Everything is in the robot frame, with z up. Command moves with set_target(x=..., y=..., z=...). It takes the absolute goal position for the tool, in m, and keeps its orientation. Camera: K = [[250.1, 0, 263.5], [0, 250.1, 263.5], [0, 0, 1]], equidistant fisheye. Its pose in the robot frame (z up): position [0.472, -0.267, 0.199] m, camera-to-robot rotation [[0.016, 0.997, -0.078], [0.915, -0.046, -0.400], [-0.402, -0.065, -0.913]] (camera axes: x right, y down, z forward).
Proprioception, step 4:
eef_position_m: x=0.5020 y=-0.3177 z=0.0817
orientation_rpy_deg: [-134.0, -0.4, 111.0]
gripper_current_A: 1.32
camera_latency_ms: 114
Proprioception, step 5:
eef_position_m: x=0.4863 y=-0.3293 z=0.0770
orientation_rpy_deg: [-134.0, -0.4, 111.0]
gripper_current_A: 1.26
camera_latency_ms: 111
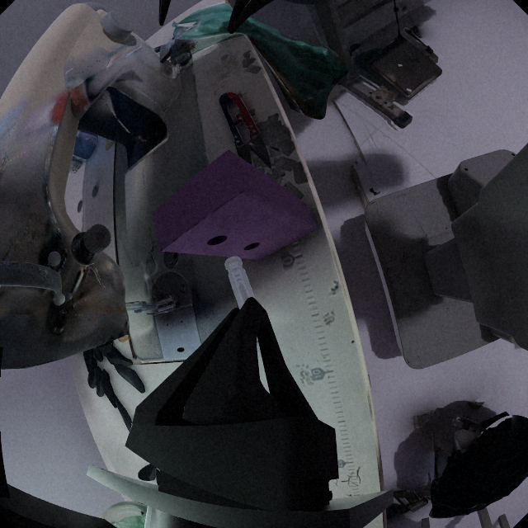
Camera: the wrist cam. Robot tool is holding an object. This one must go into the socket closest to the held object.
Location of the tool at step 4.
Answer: x=0.5020 y=-0.3177 z=0.0817
